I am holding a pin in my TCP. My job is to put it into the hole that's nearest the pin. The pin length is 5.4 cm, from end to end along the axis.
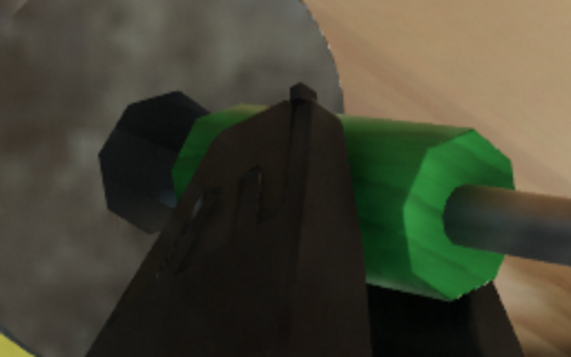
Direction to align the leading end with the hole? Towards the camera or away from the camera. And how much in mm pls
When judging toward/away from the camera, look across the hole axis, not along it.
4 mm away

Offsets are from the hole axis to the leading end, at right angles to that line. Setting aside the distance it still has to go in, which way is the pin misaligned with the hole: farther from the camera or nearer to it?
Nearer

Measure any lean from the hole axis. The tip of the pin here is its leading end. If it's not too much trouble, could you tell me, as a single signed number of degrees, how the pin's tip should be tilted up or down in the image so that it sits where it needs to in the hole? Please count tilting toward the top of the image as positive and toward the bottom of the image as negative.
+7°

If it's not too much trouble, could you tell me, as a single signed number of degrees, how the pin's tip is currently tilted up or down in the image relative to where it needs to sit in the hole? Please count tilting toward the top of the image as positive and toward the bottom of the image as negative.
-7°

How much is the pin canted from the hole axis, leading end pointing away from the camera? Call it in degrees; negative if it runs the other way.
-4

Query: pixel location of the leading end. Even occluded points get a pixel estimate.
(229, 176)

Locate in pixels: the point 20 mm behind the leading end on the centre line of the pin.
(373, 200)

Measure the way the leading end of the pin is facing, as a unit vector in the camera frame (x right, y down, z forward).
[-0.67, -0.08, 0.74]

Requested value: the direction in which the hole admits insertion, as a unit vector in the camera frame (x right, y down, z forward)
[-0.58, -0.18, 0.79]

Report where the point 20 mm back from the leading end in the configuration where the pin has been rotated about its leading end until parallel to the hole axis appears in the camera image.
(352, 224)

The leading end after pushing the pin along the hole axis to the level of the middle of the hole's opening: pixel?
(138, 141)

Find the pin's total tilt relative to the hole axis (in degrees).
8
